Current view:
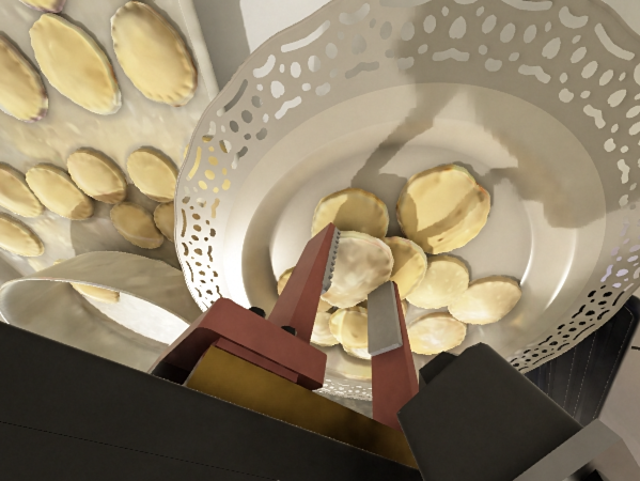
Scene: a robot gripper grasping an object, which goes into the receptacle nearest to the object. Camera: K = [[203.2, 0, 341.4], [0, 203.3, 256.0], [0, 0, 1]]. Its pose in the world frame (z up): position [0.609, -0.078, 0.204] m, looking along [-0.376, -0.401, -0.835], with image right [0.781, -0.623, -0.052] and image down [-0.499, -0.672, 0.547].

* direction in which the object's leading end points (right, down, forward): [-0.03, -0.53, 0.85]
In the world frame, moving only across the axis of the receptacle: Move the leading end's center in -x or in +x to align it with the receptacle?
+x
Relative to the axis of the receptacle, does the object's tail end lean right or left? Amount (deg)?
right, 5°
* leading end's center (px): (347, 272)
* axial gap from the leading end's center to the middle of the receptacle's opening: 6 mm
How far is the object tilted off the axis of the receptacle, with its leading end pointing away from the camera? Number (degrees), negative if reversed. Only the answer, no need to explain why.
0
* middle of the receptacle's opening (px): (394, 299)
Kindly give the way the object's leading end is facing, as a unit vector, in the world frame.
[-0.08, 0.04, -1.00]
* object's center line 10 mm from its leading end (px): (348, 282)
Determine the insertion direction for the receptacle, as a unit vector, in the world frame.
[0.00, 0.00, -1.00]
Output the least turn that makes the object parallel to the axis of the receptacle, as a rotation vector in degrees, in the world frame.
[-2, -5, 0]
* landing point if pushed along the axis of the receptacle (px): (348, 266)
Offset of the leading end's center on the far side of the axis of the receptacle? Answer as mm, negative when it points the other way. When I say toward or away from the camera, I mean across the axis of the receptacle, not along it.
-33
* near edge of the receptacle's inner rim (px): (387, 121)
